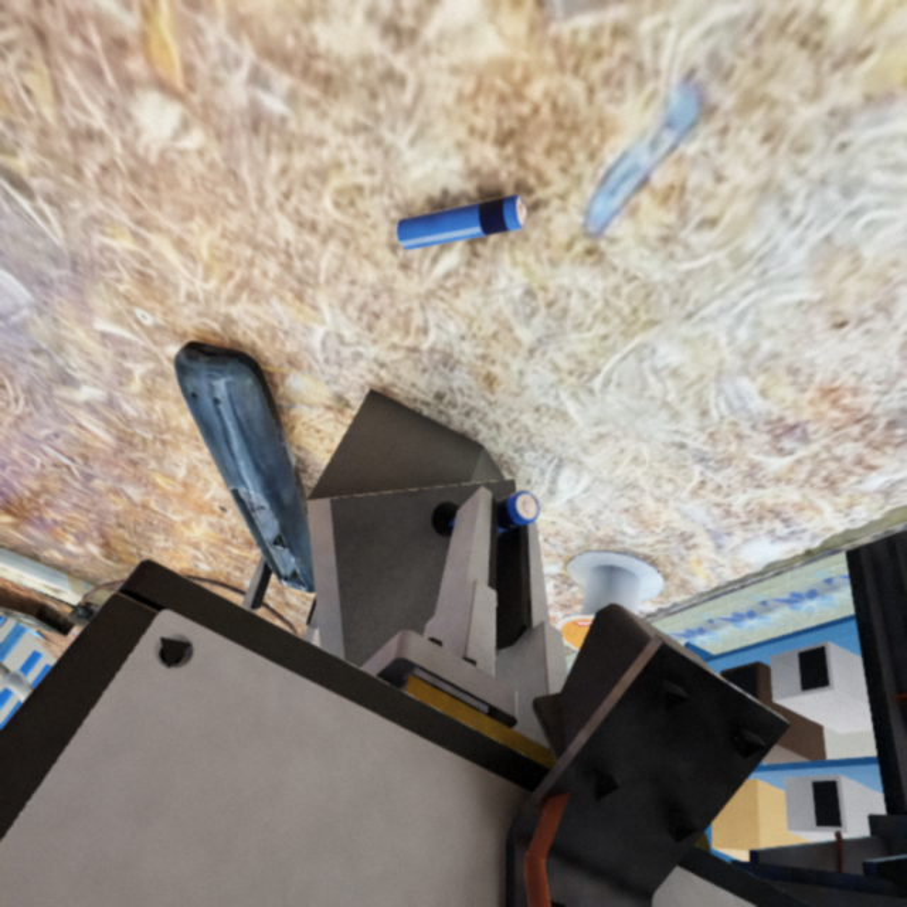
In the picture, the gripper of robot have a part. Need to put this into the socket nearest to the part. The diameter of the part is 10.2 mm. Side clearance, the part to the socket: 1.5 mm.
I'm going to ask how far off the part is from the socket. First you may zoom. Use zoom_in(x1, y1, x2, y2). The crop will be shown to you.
zoom_in(390, 470, 540, 620)
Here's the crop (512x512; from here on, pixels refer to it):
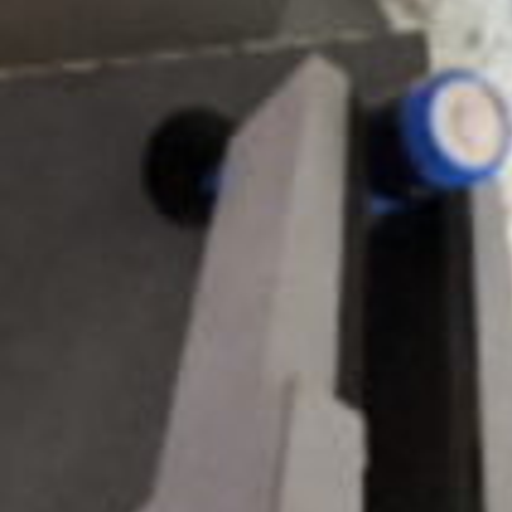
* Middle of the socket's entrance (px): [198, 168]
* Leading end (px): [240, 206]
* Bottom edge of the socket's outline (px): [195, 230]
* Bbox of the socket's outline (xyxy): [143, 107, 252, 230]
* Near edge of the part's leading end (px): [198, 204]
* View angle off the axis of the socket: 25.6 deg
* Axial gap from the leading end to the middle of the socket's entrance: 4.1 mm
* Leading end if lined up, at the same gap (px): [215, 169]
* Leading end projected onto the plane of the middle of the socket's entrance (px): [223, 205]
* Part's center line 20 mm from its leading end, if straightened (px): [332, 212]
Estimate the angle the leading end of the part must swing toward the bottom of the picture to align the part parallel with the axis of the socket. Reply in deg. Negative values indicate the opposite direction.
-11.8
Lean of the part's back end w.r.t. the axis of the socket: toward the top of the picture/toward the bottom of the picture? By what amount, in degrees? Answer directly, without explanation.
11.8 deg up
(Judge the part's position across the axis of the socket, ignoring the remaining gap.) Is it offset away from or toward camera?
Away
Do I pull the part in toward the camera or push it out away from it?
Pull it in toward the camera, 3.2 mm.
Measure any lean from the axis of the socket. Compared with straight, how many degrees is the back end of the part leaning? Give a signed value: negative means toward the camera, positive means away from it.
+2.3°
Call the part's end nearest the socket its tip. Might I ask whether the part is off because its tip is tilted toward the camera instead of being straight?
Yes
